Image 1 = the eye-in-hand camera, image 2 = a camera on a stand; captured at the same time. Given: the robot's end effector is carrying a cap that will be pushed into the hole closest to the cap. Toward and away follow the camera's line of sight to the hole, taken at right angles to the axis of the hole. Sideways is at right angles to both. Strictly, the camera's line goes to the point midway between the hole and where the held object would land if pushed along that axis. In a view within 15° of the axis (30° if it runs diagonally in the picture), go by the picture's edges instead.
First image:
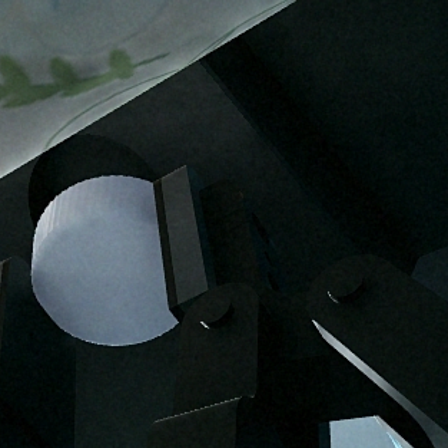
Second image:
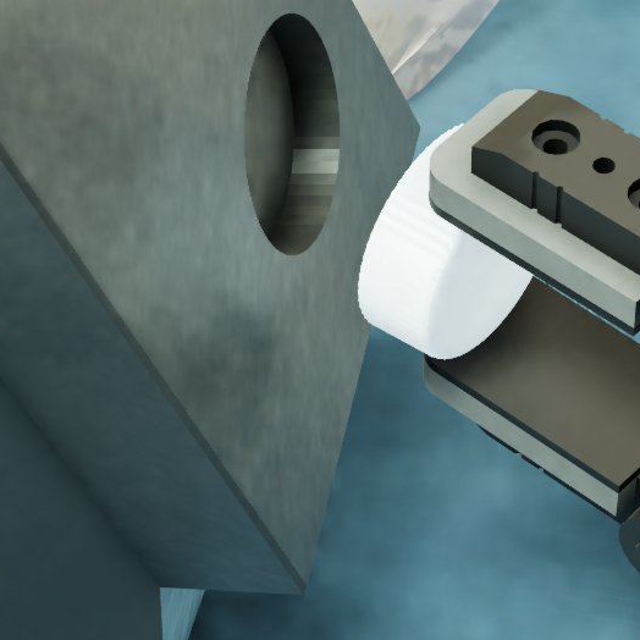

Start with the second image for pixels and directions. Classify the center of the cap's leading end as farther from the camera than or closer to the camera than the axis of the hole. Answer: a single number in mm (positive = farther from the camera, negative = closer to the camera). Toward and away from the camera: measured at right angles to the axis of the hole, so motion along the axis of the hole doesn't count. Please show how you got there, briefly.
The second image: leading end at x=426, y=224, hole at x=293, y=134
The first image: leading end at x=116, y=246, hole at x=97, y=211
Let g be the gap along the axis, d the offset away from the second image's camera, and s the offset downward in the second image
s ≈ 12.5 mm
In the second image it looks 18.4 mm out along the axis: 0.92 g + 0.4 d = 18.4
In the first image it looks 1.2 mm out along the axis: 0.56 g - 0.67 d - 0.49 s = 1.2
Solving: g = 18.2 mm, d = 4.2 mm
Answer: 4.2

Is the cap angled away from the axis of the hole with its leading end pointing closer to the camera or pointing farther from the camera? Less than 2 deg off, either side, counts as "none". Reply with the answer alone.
Farther

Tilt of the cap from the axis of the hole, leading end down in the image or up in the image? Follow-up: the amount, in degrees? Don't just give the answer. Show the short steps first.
Leading end at x=426, y=224
10 mm back along its center line: x=484, y=256
If it were straight, that would be at x=493, y=224
The difference has a component of 31.8 px down in the image
At about 7.26 px/mm, that's 31.8 / 7.26 = 4.4 mm
Its back end leans asin(4.4 / 10) = 26° that way, so its leading end points up in the image
Answer: 26 deg up
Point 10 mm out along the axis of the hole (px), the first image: x=75, y=228
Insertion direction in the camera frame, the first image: [0.40, -0.40, 0.82]
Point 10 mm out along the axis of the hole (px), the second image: x=359, y=134
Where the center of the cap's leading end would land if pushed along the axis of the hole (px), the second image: x=305, y=223
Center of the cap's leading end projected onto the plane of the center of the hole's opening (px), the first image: x=153, y=214

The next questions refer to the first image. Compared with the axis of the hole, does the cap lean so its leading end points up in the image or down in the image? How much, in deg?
24 deg up

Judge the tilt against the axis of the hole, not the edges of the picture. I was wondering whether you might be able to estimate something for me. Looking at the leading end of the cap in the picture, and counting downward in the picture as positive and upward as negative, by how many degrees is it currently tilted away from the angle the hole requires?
-24°
